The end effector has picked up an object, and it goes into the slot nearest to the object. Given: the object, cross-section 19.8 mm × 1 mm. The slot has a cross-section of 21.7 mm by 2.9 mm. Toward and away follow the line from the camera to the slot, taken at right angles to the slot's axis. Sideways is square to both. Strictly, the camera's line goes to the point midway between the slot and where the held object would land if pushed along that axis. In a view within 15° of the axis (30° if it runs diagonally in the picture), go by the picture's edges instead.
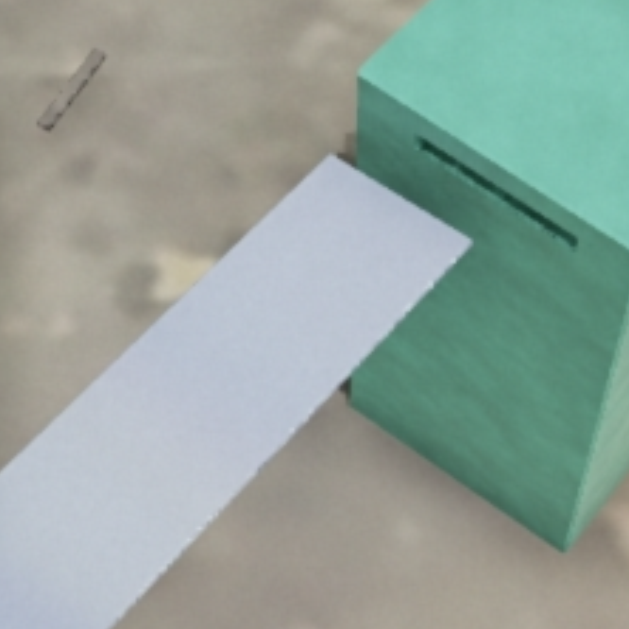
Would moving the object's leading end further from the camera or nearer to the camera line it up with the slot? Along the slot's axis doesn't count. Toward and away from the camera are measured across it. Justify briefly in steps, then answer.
Leading end at (400, 198), slot at (494, 192)
Gap along the axis ≈ 4.4 mm
Pushed straight in, it lands at (424, 172)
Its miss has a component of 33.3 px further from the camera
Scale that way ≈ 4.46 px/mm
Offset = 33.3 / 4.46 = 7.5 mm
So: nearer
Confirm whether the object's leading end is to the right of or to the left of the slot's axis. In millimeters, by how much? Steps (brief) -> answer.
Leading end at (400, 198), slot at (494, 192)
Gap along the axis ≈ 4.4 mm
Pushed straight in, it lands at (424, 172)
Its miss has a component of 63.9 px to the left
Scale that way ≈ 9.2 px/mm
Offset = 63.9 / 9.2 = 6.9 mm
So: left, 6.9 mm
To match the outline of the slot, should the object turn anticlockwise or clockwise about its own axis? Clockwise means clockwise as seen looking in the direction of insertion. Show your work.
Across its leading end, its midline runs from (331, 156) to (470, 242)
Matched to the slot, that would run from (331, 151) to (470, 246)
So it's rolled about 5° anticlockwise
So: clockwise
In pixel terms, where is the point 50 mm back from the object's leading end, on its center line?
(72, 529)
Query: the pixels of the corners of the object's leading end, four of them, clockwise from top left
(331, 153), (470, 239), (470, 244), (331, 159)
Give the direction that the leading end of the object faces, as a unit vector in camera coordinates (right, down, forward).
[0.57, -0.65, 0.50]
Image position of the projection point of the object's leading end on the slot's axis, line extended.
(469, 219)
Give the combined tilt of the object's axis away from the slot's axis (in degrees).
1°
